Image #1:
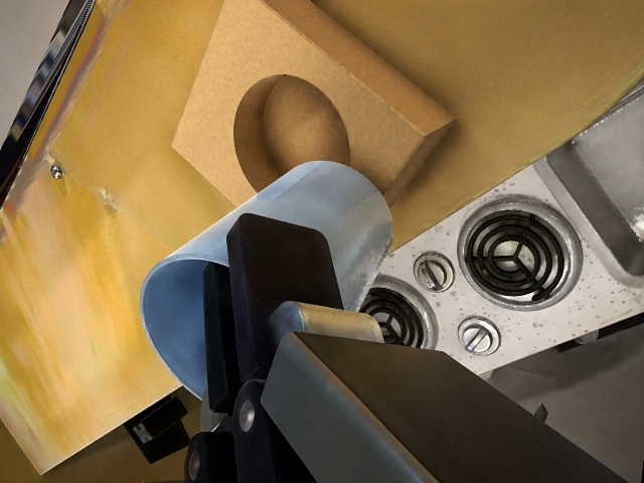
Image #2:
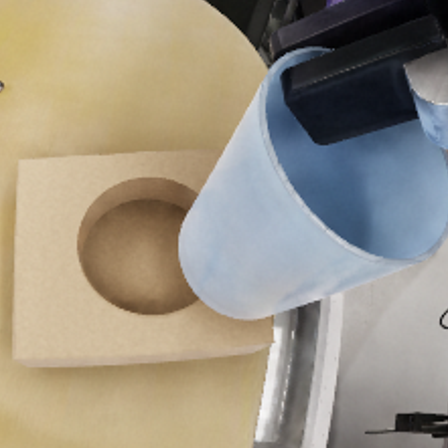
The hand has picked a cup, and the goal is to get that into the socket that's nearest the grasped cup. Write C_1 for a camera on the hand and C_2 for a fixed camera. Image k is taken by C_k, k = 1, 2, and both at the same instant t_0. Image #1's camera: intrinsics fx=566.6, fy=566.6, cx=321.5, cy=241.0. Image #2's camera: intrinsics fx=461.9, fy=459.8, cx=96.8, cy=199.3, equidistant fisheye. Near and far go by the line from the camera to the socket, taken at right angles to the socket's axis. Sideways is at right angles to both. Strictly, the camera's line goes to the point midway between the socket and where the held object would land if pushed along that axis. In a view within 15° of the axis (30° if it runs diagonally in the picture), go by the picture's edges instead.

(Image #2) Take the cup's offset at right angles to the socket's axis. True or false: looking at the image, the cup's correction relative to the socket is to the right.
False

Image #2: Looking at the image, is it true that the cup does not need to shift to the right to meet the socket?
Yes

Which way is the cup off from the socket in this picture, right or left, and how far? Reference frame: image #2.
Right, 27.2 mm

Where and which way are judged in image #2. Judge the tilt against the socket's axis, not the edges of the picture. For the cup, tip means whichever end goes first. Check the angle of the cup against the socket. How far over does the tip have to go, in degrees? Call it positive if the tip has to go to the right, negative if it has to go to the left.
+9°
